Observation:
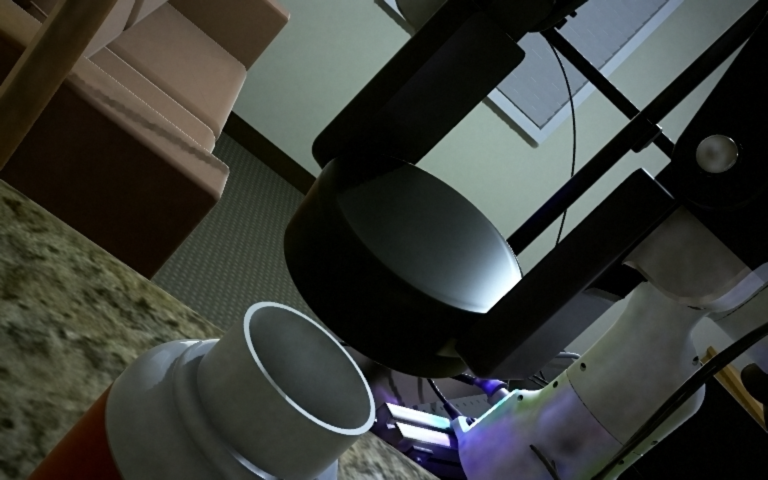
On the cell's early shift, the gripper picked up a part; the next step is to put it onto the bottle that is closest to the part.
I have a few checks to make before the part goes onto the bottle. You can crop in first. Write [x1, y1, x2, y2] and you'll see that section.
[100, 40, 540, 480]
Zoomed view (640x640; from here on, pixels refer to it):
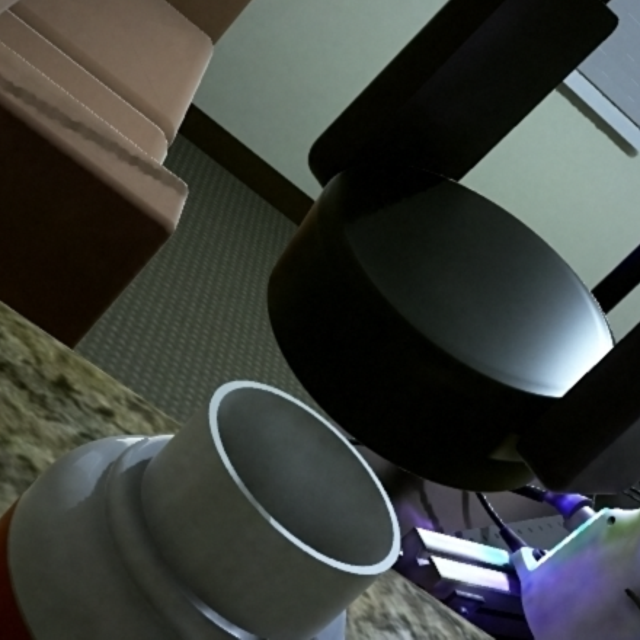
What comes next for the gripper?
Swing the part's back end 6° to the right and 14° away from the viewer, pivoting on its leading end. Shift the part 4.2 mm away from the viewer. Then slide it straight on.
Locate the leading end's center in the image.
(415, 358)
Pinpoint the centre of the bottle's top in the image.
(307, 472)
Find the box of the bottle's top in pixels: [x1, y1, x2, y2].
[207, 380, 398, 572]
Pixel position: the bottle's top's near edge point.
(263, 517)
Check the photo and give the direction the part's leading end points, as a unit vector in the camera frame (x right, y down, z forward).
[-0.52, 0.70, 0.50]
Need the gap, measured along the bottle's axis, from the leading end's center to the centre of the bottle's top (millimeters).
22.5 mm
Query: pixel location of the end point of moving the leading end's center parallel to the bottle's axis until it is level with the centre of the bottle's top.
(294, 480)
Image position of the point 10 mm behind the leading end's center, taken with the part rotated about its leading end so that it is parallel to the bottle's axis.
(473, 301)
